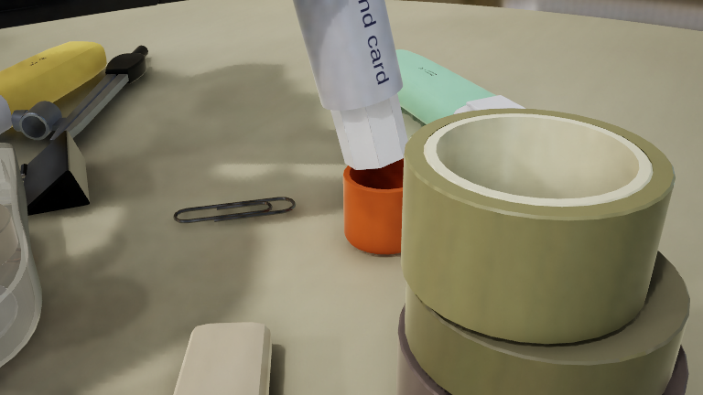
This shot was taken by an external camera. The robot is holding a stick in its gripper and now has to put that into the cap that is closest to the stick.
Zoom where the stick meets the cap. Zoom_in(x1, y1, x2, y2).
zoom_in(200, 0, 500, 300)
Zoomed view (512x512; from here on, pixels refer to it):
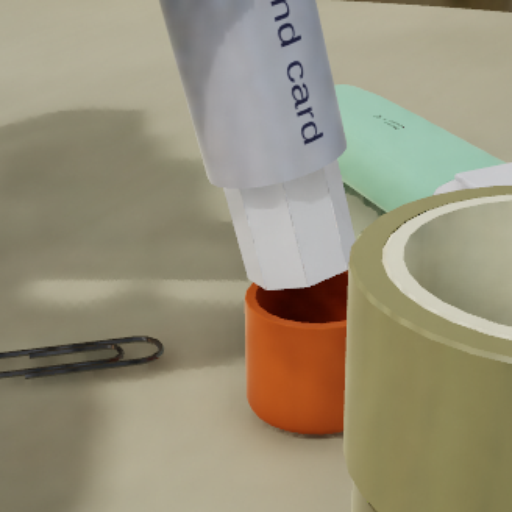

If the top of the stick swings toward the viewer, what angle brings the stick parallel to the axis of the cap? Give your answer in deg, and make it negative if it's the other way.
1.0

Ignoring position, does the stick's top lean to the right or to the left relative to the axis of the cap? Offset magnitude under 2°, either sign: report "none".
left

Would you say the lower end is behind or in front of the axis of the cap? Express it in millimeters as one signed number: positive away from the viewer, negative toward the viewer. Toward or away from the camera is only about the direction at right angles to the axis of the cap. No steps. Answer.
0.2

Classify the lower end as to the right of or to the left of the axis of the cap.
left
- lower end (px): [302, 264]
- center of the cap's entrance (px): [315, 295]
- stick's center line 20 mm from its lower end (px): [271, 138]
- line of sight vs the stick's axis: 67.2°
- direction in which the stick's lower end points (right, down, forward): [0.24, 0.87, 0.44]
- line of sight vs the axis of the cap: 63.8°
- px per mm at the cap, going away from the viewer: 2.9
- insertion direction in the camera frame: [0.01, 0.88, 0.47]
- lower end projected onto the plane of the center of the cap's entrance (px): [302, 294]
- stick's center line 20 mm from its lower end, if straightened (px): [303, 135]
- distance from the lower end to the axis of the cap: 2.0 mm
